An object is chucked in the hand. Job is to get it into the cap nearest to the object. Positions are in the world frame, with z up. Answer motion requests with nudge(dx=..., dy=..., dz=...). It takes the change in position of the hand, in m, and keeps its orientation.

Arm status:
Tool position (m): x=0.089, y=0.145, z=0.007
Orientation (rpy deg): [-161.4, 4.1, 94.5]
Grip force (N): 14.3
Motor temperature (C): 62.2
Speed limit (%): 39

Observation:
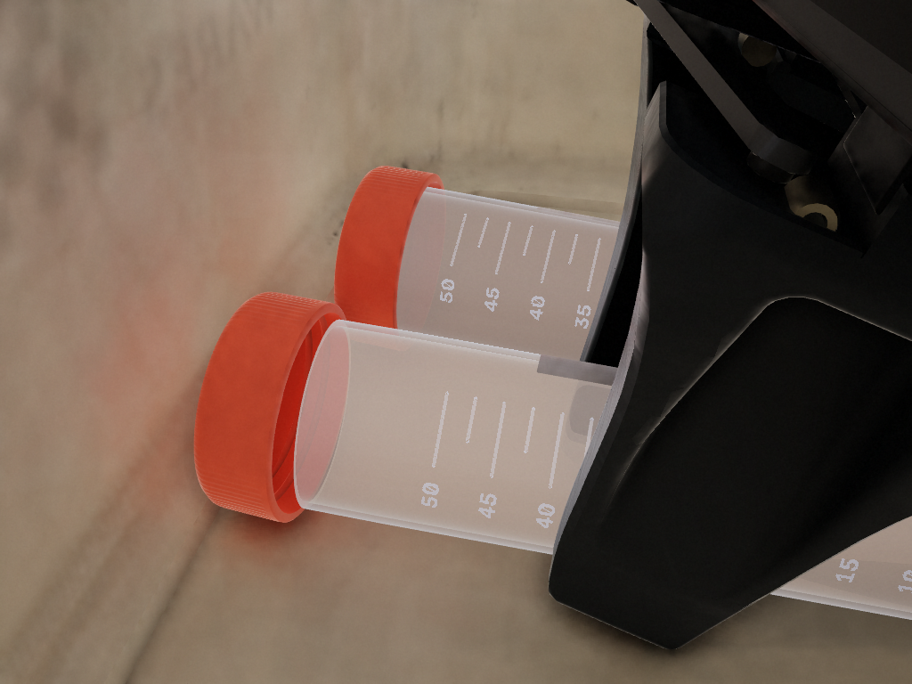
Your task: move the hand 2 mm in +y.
nudge(dx=0.000, dy=0.002, dz=0.000)
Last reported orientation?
[-161.4, 4.1, 94.5]
